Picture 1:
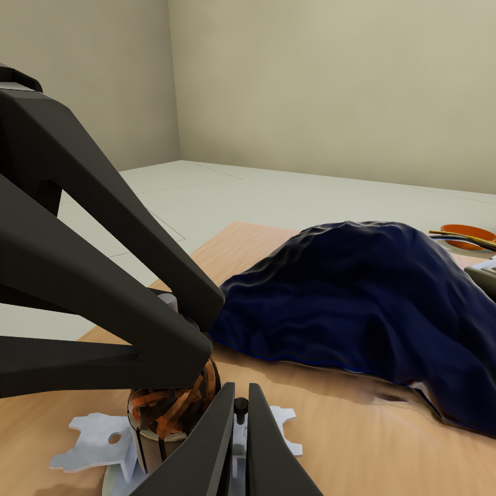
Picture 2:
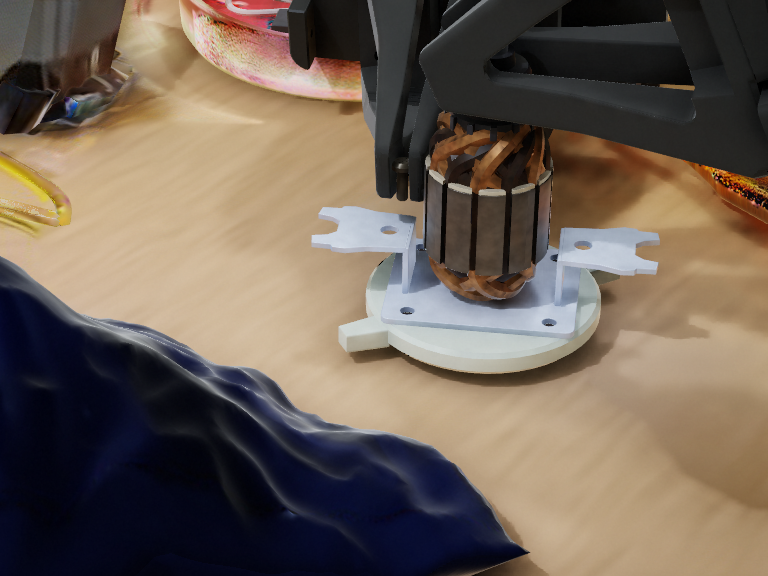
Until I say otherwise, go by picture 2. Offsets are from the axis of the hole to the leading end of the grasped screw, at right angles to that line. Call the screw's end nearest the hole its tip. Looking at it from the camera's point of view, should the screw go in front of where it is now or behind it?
front
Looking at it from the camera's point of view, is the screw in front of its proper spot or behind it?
behind
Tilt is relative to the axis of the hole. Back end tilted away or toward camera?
away
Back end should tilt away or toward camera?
toward
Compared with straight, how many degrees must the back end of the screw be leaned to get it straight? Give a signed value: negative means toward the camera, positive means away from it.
-5°
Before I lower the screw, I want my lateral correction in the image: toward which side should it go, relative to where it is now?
The left.
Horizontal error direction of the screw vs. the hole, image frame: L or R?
R
